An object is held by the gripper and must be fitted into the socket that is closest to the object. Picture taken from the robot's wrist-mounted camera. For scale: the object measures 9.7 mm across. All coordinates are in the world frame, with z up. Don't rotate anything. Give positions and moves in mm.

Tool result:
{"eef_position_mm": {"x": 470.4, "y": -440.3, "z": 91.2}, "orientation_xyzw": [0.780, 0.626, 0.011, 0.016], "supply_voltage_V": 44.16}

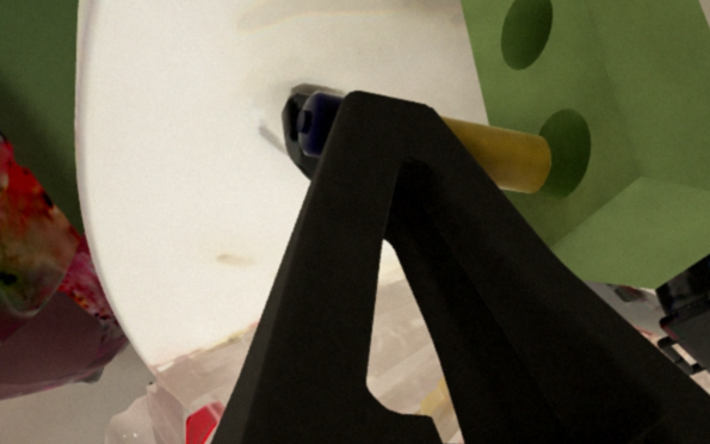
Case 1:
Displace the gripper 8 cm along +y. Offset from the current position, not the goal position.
{"x": 0.0, "y": 80.0, "z": 0.0}
